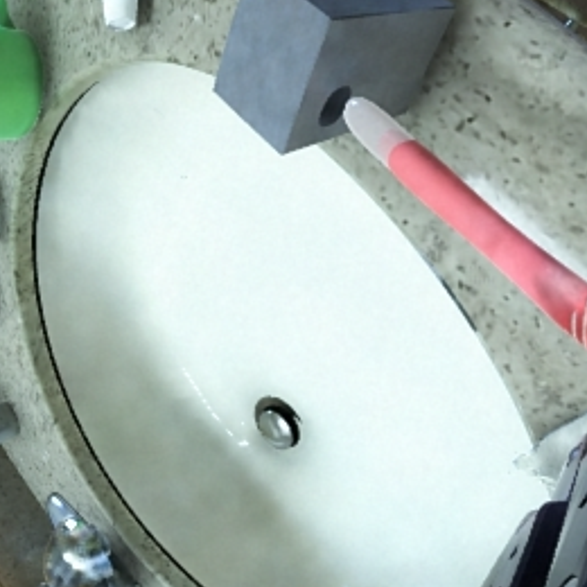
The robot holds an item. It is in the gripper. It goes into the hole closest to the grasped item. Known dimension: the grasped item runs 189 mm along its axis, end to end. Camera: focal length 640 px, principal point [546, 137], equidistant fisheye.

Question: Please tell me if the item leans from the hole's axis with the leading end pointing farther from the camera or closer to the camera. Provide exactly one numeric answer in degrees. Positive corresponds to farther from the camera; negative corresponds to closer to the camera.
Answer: 15
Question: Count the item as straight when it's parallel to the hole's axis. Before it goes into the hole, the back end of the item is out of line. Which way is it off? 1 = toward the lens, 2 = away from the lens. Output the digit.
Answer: 1
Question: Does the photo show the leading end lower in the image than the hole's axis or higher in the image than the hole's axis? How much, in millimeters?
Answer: Higher, 3.1 mm
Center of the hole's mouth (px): [335, 106]
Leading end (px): [350, 106]
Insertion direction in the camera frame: [-0.80, -0.57, 0.20]
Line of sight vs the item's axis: 48°
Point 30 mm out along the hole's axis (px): [404, 163]
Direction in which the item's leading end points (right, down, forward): [-0.72, -0.53, 0.45]
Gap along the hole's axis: 4.2 mm
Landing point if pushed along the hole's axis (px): [341, 99]
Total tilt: 15°
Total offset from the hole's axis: 3.1 mm
